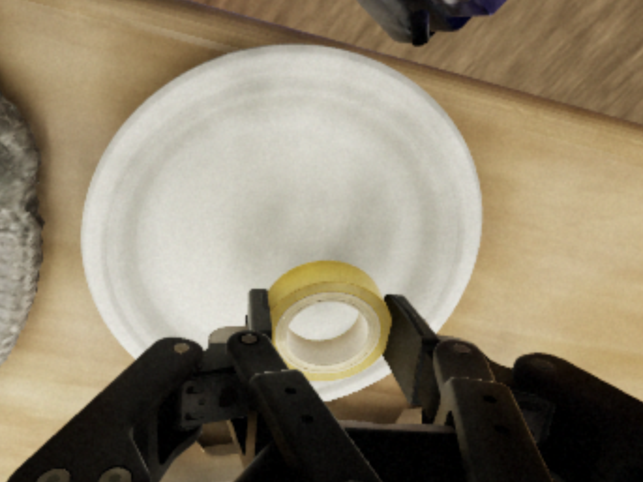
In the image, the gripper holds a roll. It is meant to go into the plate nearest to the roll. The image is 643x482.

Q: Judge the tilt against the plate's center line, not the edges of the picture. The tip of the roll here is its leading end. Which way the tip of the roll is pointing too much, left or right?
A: It points too much to the right.

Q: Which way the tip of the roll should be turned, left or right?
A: It should be turned to the left.

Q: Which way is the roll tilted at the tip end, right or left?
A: Right

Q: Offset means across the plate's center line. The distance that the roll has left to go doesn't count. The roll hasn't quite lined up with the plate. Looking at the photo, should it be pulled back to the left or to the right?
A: It should be pulled back to the left.

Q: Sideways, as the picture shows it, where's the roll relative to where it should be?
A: Too far right

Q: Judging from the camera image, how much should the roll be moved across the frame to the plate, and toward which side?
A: 9.1 mm toward the left

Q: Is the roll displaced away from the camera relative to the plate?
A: Yes

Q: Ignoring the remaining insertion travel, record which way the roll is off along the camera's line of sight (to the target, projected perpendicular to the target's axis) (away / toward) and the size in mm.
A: Away, 17.3 mm

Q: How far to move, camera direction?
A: 17.3 mm toward the camera.
